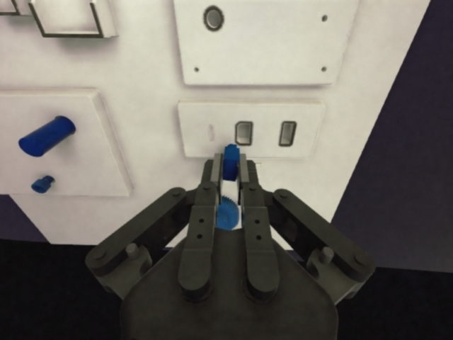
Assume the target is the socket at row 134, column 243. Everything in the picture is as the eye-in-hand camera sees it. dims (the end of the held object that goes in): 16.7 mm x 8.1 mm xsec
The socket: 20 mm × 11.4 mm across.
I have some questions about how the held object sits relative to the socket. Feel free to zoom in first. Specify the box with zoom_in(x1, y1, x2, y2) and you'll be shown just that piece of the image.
zoom_in(180, 80, 280, 180)
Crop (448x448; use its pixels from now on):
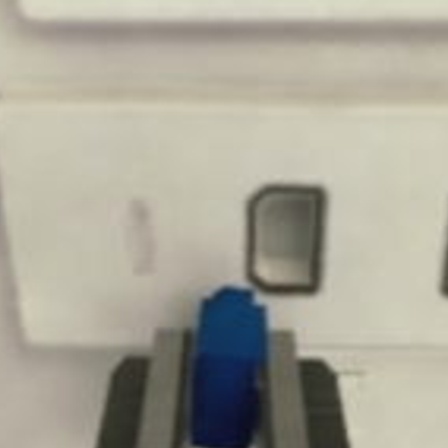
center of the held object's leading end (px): (227, 323)
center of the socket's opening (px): (284, 242)
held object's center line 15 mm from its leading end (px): (225, 368)
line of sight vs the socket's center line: 27°
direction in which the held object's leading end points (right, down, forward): [0.04, -0.61, 0.79]
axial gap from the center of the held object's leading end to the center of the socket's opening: 8 mm
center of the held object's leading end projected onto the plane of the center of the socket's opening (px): (228, 302)

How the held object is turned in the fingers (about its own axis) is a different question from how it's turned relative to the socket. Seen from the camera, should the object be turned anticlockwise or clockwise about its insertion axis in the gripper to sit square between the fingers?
Anticlockwise

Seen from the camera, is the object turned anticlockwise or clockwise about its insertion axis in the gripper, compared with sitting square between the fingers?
Clockwise

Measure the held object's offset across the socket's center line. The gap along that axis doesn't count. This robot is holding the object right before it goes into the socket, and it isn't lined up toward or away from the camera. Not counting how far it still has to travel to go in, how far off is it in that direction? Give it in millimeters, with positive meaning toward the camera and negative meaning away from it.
-13 mm

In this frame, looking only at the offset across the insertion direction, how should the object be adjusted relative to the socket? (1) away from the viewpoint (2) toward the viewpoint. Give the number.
2

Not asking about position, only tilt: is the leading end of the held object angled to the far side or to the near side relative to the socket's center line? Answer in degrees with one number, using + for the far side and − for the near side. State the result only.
-1

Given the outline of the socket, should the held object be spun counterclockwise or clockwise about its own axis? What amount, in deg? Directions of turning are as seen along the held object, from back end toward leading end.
counterclockwise, 8°
